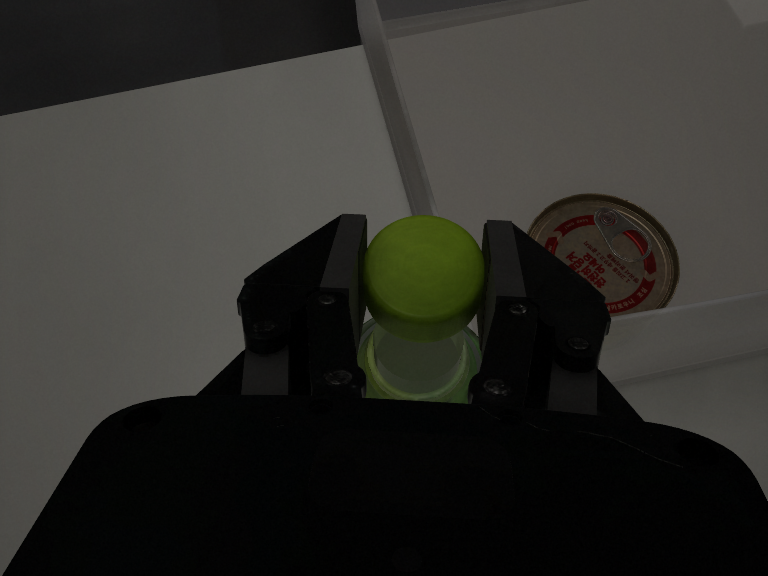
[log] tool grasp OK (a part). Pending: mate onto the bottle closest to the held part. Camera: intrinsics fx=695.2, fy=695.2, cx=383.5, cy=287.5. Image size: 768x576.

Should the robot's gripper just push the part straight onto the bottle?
No. Shift the part 3.5 mm closer to the camera. Then push it straight on.
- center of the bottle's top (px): (418, 338)
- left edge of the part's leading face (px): (363, 283)
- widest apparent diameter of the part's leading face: 119 px
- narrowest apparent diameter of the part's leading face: 107 px
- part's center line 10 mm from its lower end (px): (423, 269)
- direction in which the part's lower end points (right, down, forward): [0.03, 0.43, 0.90]
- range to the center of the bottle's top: 19.7 cm
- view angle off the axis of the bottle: 22°
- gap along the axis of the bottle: 25.0 mm
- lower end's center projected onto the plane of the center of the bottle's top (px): (419, 326)
